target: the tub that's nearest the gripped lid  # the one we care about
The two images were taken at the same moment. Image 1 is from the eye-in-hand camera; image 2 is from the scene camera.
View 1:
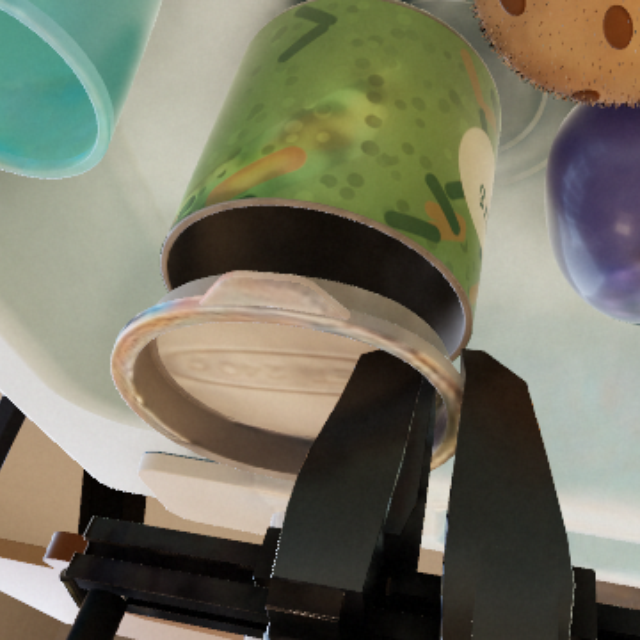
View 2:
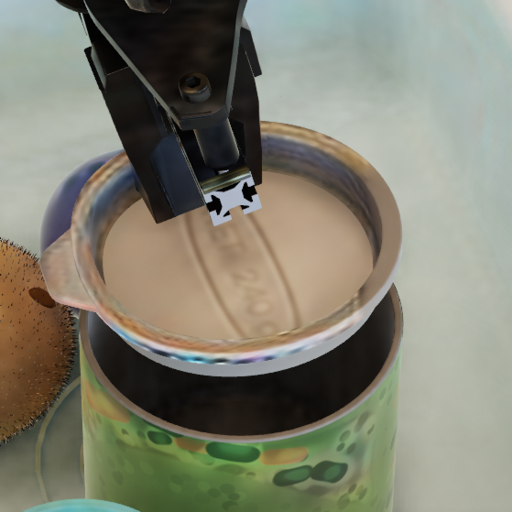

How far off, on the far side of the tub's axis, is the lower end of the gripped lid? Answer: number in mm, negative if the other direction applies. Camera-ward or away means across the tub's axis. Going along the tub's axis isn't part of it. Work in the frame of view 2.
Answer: 0
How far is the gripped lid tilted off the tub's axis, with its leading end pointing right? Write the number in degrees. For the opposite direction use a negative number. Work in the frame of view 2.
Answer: +4.1
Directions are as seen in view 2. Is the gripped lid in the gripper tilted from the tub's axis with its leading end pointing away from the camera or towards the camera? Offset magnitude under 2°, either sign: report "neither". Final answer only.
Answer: towards
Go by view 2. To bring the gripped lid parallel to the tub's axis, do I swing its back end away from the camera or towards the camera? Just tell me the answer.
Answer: towards
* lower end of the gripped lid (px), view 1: (298, 363)
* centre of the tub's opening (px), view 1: (313, 307)
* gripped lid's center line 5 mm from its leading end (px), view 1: (293, 386)
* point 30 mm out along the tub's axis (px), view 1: (273, 446)
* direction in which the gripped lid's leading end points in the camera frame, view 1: [0.15, -0.81, 0.57]
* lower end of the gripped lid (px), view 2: (235, 270)
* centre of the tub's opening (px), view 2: (241, 319)
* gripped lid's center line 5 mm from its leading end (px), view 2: (234, 251)
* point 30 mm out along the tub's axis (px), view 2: (243, 211)
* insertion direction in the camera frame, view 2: [-0.06, 0.70, 0.71]
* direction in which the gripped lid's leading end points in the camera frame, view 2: [0.01, 0.74, 0.67]
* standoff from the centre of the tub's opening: 14 mm
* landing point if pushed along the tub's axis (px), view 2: (235, 318)
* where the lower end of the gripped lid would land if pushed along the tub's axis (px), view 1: (315, 304)
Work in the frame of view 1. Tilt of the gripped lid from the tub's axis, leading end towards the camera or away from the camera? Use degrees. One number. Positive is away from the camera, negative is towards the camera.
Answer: +4.0
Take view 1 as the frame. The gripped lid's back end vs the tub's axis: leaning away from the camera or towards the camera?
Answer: towards
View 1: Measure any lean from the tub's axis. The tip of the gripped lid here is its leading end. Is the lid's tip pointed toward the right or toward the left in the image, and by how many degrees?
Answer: Toward the left, 3.2°
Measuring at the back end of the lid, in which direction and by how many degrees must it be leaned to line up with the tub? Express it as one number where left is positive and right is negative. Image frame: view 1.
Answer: +3.2°
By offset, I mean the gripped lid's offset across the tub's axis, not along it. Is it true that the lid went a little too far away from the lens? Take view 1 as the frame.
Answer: No
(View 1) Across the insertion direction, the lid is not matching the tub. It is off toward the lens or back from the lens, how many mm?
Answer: Toward the lens, 1 mm.
